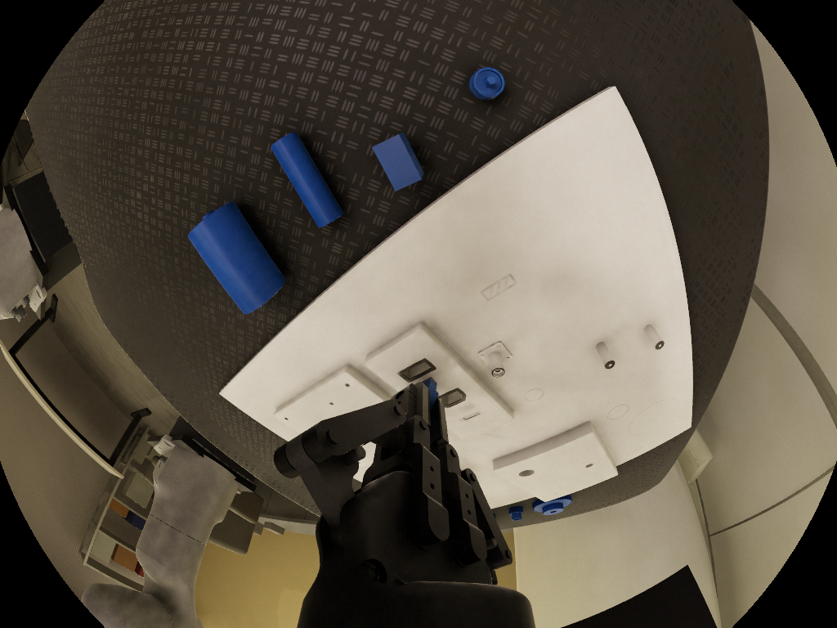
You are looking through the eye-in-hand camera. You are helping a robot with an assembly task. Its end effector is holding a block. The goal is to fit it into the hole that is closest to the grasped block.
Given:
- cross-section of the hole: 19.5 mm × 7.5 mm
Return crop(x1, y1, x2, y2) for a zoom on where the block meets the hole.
crop(370, 330, 470, 430)
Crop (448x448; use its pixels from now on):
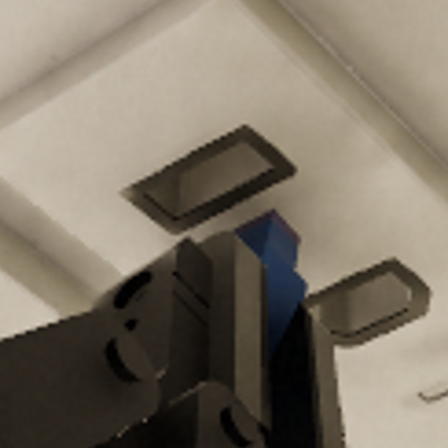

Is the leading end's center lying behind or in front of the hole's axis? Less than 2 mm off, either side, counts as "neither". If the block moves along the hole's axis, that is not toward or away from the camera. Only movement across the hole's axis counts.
behind

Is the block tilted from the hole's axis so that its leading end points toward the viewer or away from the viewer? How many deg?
away, 8 degrees

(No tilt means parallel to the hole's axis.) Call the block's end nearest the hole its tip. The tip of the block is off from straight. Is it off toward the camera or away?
away

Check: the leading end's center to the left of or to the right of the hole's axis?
right

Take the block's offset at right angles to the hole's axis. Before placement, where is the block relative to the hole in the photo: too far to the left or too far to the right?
It's too far to the right.

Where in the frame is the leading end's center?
x=238, y=248

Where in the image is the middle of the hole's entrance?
x=208, y=182

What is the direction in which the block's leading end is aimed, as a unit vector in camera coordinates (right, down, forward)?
[0.14, -0.46, 0.88]

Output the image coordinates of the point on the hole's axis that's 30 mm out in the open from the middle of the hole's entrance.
x=191, y=348

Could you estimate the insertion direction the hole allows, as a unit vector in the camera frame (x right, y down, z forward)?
[0.07, -0.59, 0.81]

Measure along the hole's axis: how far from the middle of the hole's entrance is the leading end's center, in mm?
4.2 mm

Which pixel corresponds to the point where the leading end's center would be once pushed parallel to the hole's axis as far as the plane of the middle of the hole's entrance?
x=239, y=227

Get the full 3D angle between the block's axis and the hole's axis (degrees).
9 degrees
